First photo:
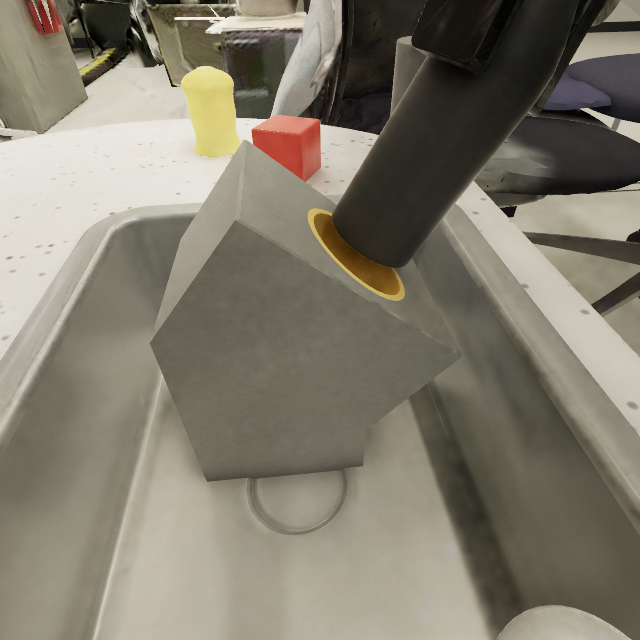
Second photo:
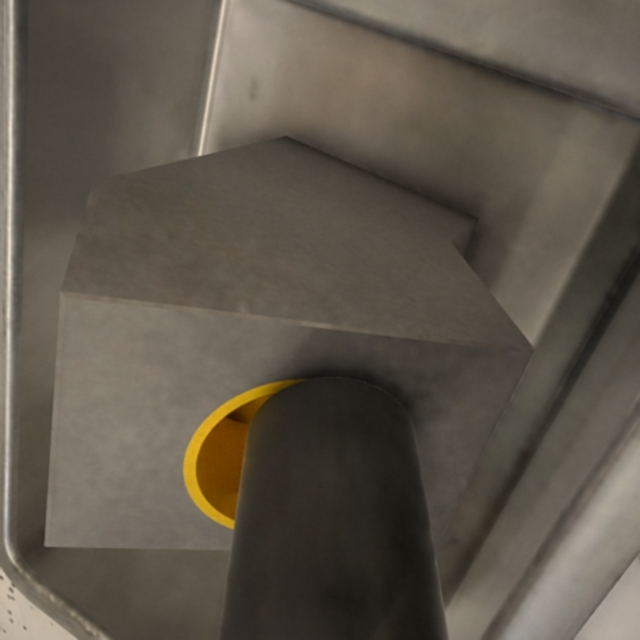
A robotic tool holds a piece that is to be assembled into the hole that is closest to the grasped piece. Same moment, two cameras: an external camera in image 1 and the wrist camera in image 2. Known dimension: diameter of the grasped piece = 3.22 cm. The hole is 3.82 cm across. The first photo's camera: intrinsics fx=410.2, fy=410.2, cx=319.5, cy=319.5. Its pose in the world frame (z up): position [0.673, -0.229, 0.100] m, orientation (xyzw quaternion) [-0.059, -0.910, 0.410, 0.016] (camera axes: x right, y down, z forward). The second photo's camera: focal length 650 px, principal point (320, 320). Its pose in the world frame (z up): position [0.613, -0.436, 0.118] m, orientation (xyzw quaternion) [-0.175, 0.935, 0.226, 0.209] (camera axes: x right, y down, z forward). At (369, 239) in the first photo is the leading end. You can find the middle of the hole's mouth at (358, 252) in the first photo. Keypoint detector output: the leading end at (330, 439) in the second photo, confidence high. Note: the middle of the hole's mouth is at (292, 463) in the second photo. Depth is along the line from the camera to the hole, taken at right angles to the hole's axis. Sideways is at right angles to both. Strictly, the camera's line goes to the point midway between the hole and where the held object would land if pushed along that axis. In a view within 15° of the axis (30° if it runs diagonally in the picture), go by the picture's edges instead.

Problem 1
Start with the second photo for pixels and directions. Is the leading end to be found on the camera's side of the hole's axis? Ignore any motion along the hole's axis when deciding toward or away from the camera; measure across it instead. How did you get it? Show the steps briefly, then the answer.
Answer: The second photo: leading end at (330, 439), hole at (292, 463)
The first photo: leading end at (369, 239), hole at (358, 252)
Let g be the gap along the axis, d the offset away from the second photo's camera, and s the offset to the right in the second photo
s ≈ 8.5 mm
In the second photo it looks -2.9 mm out along the axis: 0.72 g + 0.69 d - 0.03 s = -2.9
In the first photo it looks 6.2 mm out along the axis: 0.96 g - 0.18 d + 0.24 s = 6.2
Solving: g = 3.0 mm, d = -7.0 mm
Answer: Yes

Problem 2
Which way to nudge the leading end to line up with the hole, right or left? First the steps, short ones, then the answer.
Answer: Leading end at (330, 439), hole at (292, 463)
Gap along the axis ≈ 3.1 mm
Pushed straight in, it lands at (327, 429)
Its miss has a component of 42.7 px right
Scale that way ≈ 5.04 px/mm
Offset = 42.7 / 5.04 = 8.5 mm
Answer: Left
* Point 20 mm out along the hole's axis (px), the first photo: (400, 207)
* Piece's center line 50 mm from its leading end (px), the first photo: (463, 103)
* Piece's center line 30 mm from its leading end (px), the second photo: (332, 577)
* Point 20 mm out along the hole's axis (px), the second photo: (308, 545)
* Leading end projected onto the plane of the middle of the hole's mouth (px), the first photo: (363, 245)
